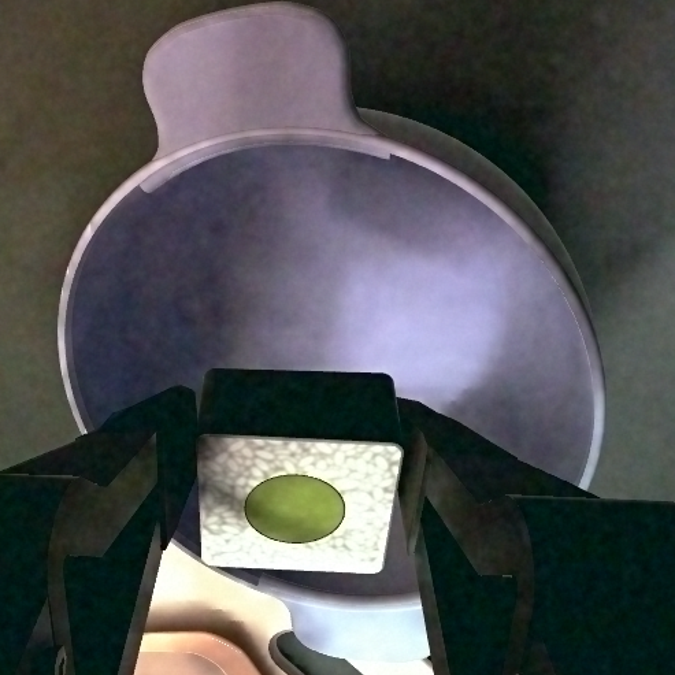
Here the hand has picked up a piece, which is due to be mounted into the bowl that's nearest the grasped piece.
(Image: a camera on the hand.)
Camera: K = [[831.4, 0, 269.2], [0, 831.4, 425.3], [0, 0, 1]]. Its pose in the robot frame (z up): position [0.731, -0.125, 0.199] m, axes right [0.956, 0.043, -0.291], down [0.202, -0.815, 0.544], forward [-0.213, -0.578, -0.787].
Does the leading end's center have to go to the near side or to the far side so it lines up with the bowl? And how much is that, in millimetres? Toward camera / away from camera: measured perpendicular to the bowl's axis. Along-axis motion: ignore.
Near side, 2.6 mm
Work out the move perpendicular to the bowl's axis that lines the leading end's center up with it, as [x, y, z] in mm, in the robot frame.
[0.6, 2.5, 0.0]
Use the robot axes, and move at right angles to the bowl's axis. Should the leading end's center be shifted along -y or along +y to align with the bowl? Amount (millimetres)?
+y, 2.5 mm
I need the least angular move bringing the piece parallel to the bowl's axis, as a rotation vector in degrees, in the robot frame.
[-6, -15, 0]
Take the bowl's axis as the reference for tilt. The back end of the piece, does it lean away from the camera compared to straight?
Yes
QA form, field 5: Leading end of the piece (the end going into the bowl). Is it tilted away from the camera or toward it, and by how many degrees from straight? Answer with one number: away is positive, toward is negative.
-2°
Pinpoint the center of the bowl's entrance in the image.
(308, 409)
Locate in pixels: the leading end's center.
(297, 436)
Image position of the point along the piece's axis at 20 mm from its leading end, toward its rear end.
(295, 506)
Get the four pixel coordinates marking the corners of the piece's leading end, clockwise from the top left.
(207, 362), (396, 370), (375, 500), (210, 493)
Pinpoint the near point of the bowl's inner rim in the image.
(426, 164)
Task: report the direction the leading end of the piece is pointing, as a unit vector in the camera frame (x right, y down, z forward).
[0.04, -0.66, 0.75]
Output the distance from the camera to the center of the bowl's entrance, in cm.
17.8 cm
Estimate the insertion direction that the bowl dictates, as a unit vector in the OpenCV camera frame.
[0.29, -0.54, 0.79]
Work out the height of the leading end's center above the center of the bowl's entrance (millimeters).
6.6 mm
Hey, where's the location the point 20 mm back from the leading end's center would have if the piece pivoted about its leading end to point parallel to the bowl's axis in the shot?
(269, 493)
